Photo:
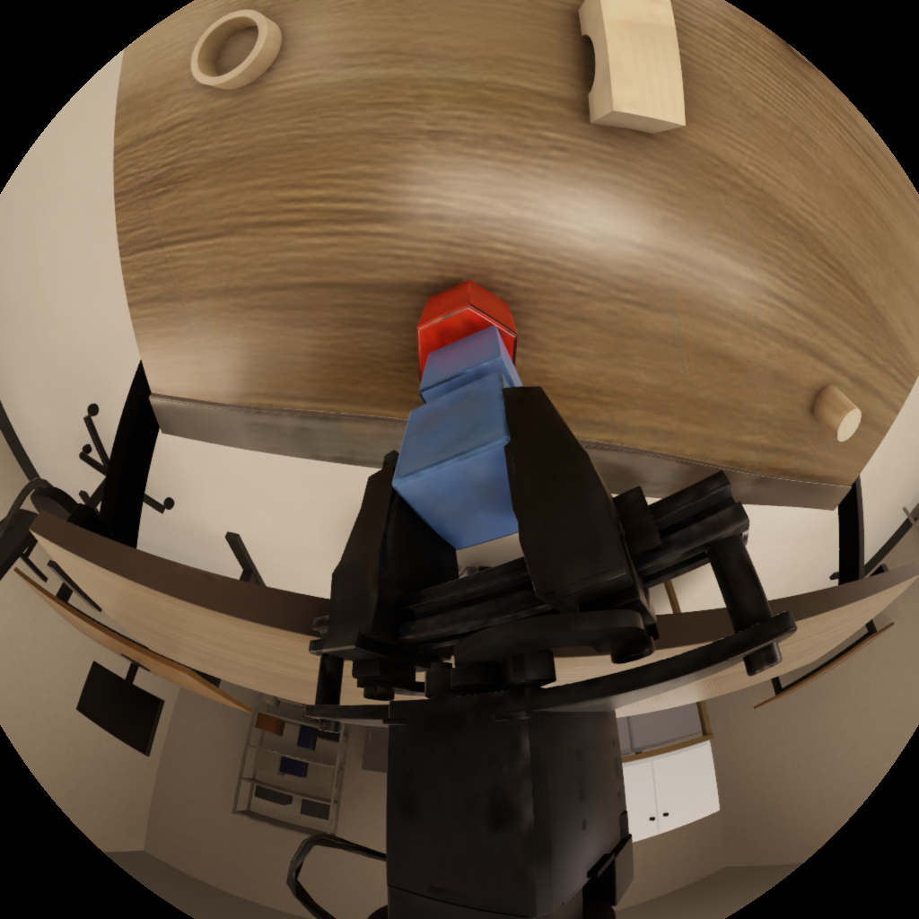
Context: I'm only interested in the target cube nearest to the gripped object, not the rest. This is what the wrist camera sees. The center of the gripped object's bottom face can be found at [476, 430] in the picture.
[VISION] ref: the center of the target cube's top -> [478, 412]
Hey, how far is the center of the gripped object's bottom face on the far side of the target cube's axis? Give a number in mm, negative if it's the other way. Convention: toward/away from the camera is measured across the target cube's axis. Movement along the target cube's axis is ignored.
0.1

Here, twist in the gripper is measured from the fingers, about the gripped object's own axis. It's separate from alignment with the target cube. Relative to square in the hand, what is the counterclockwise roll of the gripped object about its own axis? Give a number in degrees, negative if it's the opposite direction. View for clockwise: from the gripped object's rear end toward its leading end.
-7

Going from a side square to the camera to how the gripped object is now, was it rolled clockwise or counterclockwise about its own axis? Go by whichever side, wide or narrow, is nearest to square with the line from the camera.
Counterclockwise

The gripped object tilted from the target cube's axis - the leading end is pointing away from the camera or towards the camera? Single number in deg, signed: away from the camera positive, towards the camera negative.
-1

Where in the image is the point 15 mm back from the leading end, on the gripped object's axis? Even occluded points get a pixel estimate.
[476, 464]

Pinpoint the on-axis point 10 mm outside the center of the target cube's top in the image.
[478, 431]

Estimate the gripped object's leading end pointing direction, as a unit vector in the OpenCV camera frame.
[0.04, -0.65, 0.76]

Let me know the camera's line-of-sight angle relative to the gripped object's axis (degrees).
36

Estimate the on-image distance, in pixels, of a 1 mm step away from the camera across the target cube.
2.7

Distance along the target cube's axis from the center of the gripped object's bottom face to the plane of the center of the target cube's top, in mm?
9.4 mm

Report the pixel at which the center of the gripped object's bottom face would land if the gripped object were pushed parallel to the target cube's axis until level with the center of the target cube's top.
[476, 412]
